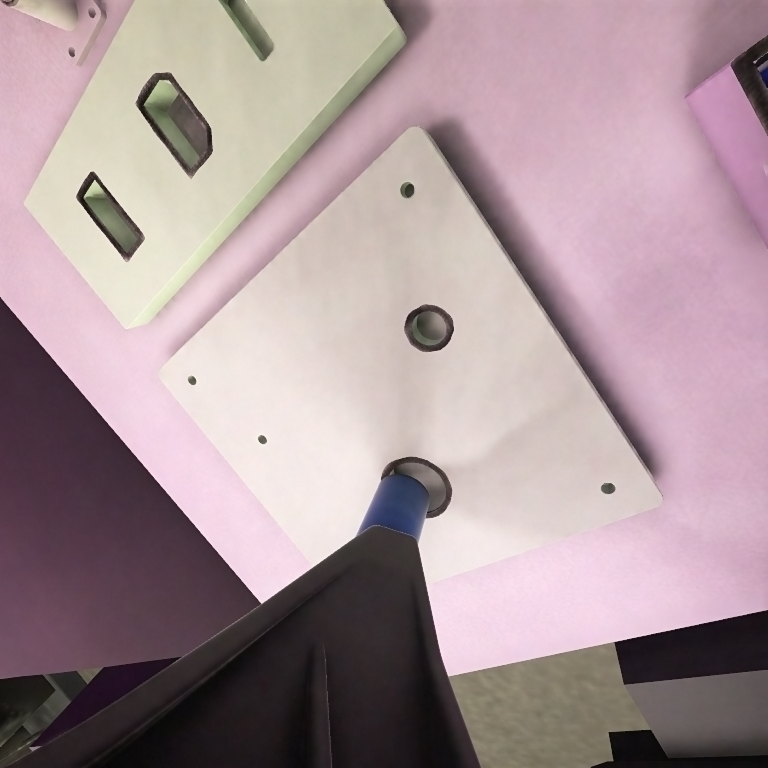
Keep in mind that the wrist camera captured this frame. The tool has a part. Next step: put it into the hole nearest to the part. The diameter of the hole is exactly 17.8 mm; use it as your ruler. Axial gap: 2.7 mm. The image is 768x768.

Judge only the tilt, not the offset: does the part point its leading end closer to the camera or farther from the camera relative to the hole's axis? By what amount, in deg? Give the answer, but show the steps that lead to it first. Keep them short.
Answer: Leading end at (403, 494)
10 mm back along its center line: (395, 518)
If it were straight, that would be at (394, 515)
The difference has a component of 2.3 px farther from the camera
At about 2.79 px/mm, that's 2.3 / 2.79 = 0.8 mm
Its rear end leans asin(0.8 / 10) = 5° that way, so its leading end points closer to the camera
=> closer, 5°

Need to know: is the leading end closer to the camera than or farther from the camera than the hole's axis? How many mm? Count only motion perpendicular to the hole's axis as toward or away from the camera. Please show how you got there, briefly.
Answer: Leading end at (403, 494), hole at (416, 488)
Gap along the axis ≈ 2.7 mm
Pushed straight in, it lands at (405, 489)
Its miss has a component of 4.5 px farther from the camera
Scale that way ≈ 2.66 px/mm
Offset = 4.5 / 2.66 = 1.7 mm
=> farther, 1.7 mm
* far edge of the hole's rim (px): (407, 510)
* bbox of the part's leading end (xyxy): [378, 472, 430, 515]
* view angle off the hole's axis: 37°
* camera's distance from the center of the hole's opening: 12.9 cm
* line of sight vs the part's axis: 43°
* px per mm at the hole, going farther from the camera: 2.7
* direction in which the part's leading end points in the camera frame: [0.28, -0.43, 0.86]
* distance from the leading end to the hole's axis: 3.3 mm
